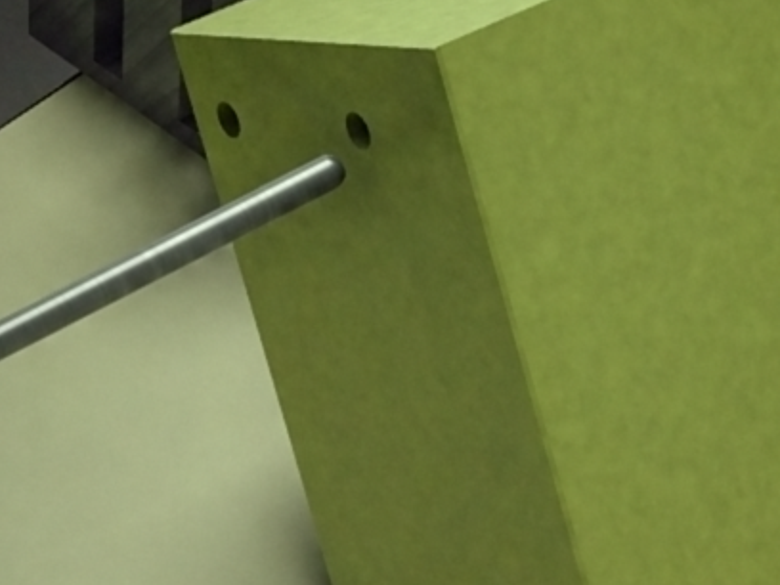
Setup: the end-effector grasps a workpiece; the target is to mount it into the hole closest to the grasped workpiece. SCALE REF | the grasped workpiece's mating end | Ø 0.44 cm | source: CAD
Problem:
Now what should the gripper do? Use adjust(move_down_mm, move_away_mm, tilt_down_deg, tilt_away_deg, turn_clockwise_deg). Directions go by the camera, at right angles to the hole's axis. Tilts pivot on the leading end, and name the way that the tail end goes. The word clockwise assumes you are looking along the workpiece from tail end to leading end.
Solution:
adjust(-3.1, -2.1, -3, -9, 0)
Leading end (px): (342,165)
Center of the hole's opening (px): (358,131)
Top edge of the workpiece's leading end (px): (334,150)
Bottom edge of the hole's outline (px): (366,149)
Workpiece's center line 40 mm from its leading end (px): (63,308)
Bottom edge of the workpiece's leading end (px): (350,180)
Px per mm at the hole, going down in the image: 8.2
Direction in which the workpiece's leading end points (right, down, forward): [0.81, -0.43, 0.40]
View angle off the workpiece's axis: 70 deg
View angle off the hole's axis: 60 deg
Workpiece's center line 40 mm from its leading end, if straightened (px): (73,282)
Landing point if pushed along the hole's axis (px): (360,157)
